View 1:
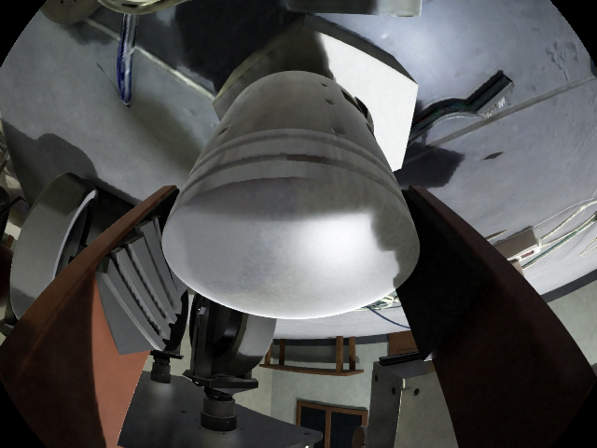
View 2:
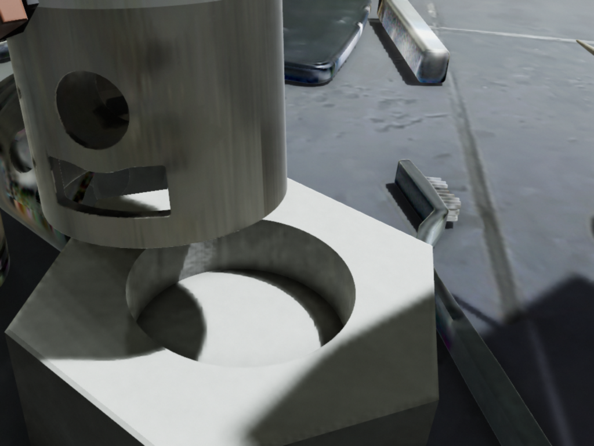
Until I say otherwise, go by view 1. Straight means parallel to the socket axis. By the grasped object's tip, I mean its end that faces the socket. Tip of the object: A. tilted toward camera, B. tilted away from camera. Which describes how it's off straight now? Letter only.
B

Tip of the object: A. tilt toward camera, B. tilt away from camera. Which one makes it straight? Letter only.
A

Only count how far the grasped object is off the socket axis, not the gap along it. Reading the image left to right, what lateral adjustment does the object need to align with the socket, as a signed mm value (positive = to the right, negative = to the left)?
+11 mm

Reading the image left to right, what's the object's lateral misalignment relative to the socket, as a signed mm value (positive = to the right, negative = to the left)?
-11 mm

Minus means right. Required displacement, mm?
-11 mm

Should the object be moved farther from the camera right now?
Yes

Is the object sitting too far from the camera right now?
No

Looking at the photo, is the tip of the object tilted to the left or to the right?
To the left.

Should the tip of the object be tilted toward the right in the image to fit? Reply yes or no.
yes
